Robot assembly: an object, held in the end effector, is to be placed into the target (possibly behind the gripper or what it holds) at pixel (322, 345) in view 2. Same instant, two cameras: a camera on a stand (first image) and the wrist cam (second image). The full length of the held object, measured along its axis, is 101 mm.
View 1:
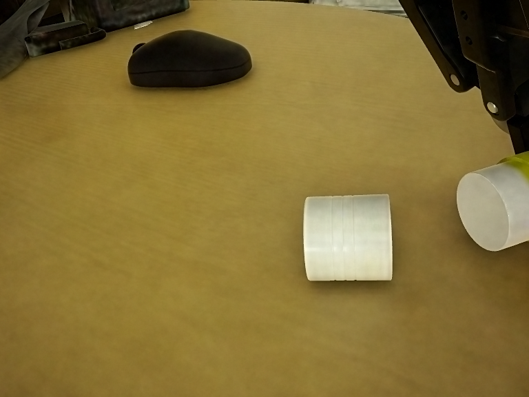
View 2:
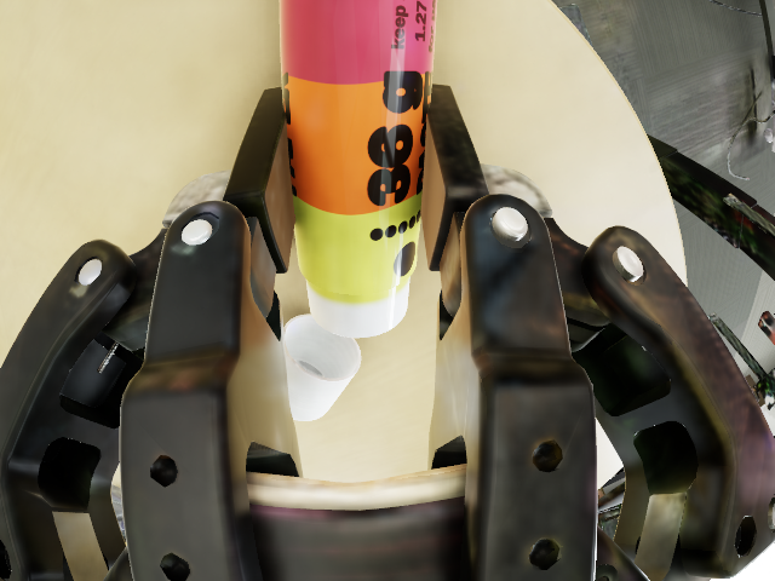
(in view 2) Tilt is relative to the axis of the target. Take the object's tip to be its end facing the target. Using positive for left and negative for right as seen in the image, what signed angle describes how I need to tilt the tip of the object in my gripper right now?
24°
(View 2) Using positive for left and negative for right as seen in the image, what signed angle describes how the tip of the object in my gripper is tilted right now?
-24°
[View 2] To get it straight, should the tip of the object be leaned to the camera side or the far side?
Lean it 10° to the camera side.
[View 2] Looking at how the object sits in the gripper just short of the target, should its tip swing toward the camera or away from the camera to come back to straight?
Its tip should swing 10° toward the camera.
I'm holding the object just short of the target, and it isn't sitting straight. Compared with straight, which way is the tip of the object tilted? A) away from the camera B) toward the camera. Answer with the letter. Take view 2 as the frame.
A
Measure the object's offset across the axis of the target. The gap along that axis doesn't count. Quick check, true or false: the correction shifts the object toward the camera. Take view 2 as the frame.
False
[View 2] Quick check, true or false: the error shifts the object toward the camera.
True
